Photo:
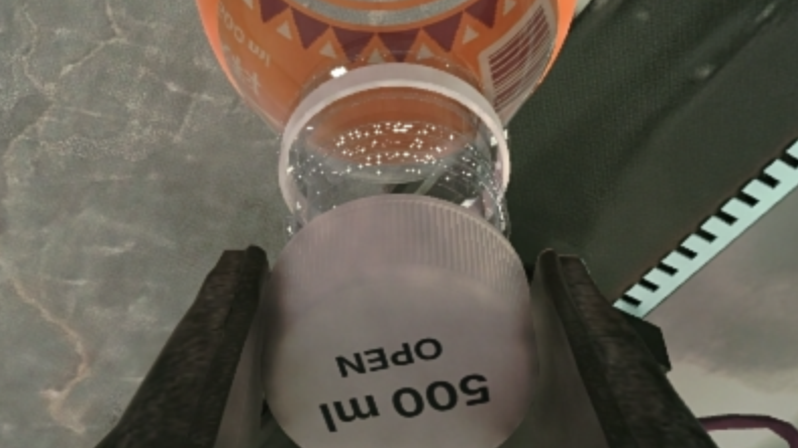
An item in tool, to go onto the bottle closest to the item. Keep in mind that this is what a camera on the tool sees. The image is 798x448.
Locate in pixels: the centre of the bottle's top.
[394, 247]
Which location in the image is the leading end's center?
[397, 306]
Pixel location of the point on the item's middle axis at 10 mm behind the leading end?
[398, 361]
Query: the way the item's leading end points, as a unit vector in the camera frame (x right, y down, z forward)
[0.02, -0.58, 0.82]
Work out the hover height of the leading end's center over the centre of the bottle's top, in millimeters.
8.2
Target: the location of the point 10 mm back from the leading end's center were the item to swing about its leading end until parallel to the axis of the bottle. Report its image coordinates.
[399, 373]
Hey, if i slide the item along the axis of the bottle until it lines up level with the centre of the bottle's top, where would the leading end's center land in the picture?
[395, 256]
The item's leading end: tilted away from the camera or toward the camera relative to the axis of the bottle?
away
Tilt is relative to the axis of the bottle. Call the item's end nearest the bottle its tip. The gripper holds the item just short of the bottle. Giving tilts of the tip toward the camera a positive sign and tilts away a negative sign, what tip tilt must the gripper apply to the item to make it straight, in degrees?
+11°
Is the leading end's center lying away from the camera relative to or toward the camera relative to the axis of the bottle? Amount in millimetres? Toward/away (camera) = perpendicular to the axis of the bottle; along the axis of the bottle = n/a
1.6 mm away
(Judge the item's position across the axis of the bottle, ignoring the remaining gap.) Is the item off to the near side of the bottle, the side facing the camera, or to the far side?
far
